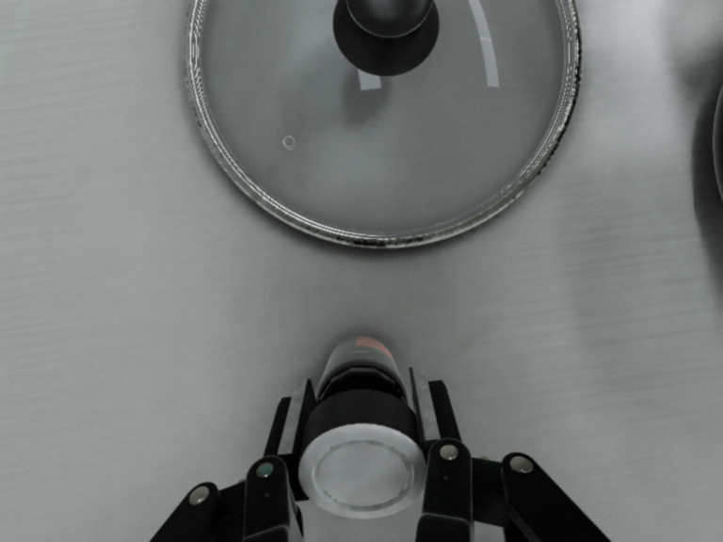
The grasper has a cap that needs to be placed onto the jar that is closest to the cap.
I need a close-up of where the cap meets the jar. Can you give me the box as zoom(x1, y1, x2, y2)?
zoom(270, 260, 510, 500)
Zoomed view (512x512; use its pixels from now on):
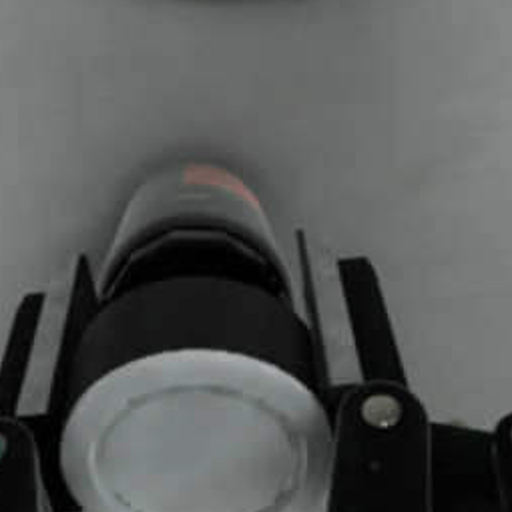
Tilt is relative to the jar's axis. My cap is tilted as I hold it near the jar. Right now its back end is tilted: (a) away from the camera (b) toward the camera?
a
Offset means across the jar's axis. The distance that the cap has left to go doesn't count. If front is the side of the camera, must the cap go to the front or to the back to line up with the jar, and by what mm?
To the front, 1.7 mm.
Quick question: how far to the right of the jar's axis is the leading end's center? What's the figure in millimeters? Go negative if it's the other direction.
0.1
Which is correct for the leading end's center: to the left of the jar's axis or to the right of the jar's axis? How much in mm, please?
0.1 mm right
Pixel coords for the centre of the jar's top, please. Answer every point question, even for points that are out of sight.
(196, 333)
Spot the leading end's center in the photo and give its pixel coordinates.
(198, 373)
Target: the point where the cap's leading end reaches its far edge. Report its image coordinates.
(201, 460)
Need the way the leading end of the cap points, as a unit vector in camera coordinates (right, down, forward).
[0.00, -0.40, 0.92]
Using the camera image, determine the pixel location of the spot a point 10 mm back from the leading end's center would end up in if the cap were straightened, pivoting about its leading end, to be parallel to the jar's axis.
(198, 399)
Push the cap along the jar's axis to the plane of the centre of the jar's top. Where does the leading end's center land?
(197, 342)
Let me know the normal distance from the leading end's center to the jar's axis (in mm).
1.7
